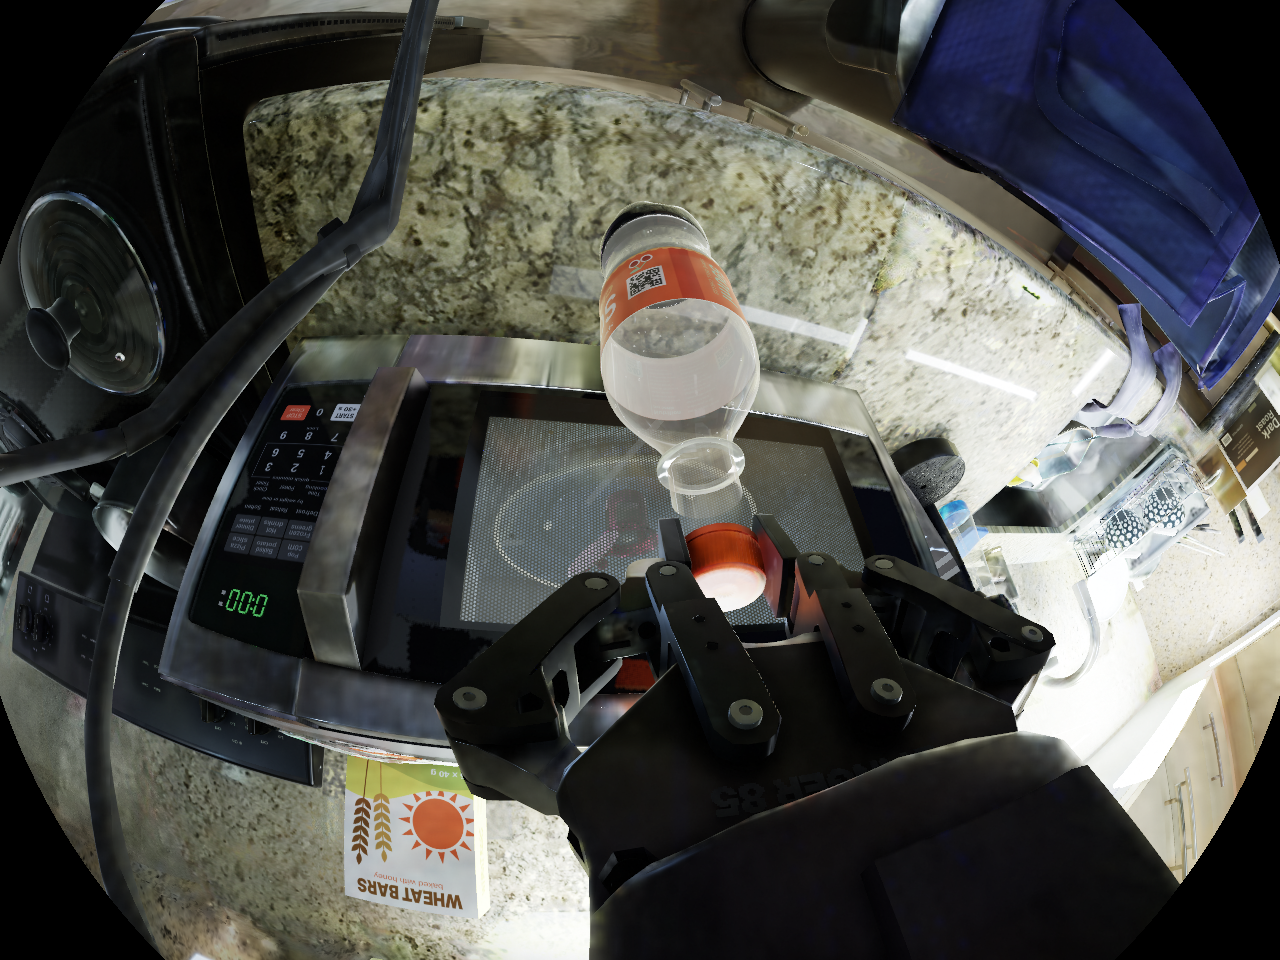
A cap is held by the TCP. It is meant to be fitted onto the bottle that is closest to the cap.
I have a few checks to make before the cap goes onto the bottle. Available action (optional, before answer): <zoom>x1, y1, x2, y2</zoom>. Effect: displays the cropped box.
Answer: <zoom>590, 440, 830, 680</zoom>
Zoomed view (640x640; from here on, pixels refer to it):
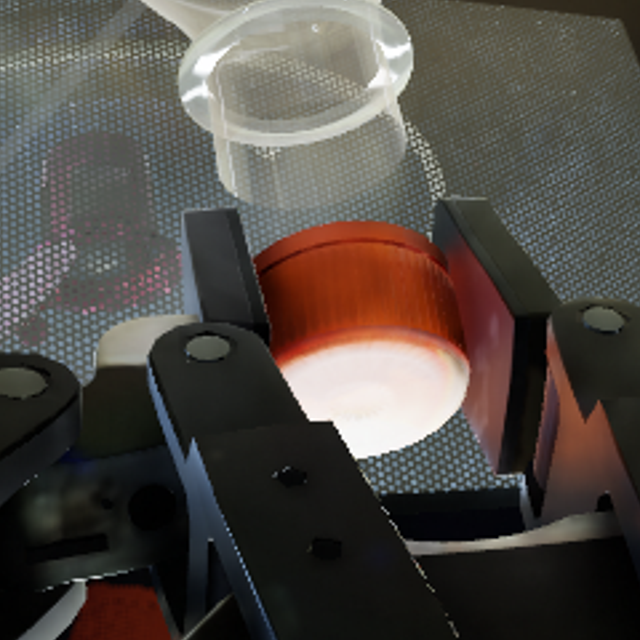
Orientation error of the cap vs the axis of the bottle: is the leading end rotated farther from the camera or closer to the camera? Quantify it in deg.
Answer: Farther, 12°
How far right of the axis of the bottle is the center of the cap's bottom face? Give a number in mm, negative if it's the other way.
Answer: +0.4
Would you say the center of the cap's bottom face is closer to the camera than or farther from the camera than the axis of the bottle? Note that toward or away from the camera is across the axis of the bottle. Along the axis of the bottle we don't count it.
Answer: Farther
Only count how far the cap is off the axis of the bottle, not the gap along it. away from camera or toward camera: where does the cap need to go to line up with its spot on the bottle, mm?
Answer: toward camera, 9.3 mm
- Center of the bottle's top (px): [297, 79]
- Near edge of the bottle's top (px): [282, 3]
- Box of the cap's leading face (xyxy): [230, 220, 451, 362]
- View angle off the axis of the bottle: 53°
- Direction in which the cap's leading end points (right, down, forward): [-0.01, -0.67, 0.74]
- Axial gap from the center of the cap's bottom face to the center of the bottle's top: 29.2 mm
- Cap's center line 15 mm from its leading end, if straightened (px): [359, 400]
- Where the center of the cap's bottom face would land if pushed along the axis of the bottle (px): [307, 117]
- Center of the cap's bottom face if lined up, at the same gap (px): [332, 264]
